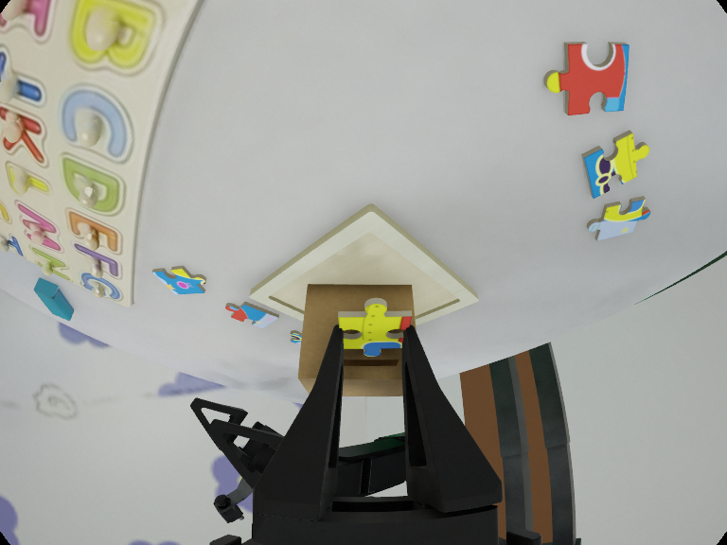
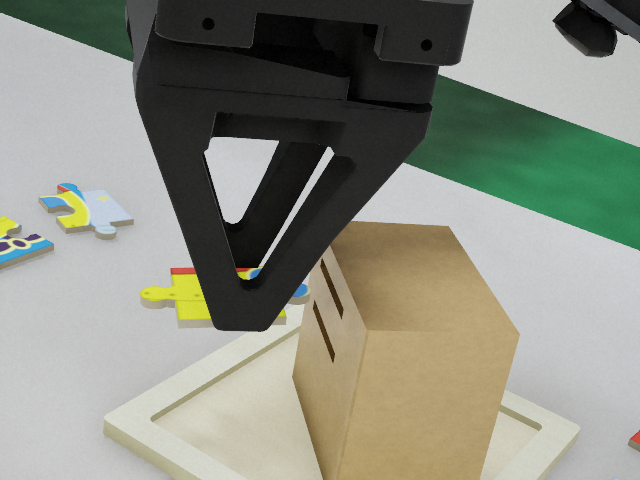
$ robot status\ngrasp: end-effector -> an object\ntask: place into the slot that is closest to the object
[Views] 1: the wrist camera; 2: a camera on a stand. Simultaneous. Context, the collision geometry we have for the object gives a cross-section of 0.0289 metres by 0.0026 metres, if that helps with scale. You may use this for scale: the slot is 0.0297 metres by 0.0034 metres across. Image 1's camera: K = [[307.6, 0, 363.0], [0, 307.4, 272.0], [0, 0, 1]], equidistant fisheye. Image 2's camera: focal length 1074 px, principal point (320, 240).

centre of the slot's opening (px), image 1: (370, 362)
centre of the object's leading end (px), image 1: (371, 354)
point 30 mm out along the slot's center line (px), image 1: (372, 340)
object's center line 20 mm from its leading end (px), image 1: (373, 335)
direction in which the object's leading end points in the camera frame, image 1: [-0.01, 0.64, 0.77]
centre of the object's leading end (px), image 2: (310, 293)
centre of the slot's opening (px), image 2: (331, 287)
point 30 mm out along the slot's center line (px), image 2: (226, 283)
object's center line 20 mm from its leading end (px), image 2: (239, 295)
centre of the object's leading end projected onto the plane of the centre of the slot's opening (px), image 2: (329, 293)
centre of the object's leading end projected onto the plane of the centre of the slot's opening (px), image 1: (371, 358)
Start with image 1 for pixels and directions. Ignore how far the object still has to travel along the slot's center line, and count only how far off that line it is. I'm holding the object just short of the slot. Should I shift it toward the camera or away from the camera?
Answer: I should shift it toward the camera.
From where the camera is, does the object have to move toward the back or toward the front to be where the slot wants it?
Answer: front
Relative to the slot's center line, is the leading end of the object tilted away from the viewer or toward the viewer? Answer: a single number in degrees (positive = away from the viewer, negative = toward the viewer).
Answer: -4.2
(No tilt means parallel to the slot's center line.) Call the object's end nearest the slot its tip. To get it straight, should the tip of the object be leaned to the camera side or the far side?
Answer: Lean it 4.2° to the far side.
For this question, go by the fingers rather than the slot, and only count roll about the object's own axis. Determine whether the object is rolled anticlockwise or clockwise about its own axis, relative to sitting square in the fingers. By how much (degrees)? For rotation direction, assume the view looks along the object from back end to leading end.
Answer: 0.9° anticlockwise
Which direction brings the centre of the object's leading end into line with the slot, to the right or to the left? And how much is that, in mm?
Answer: 0 mm
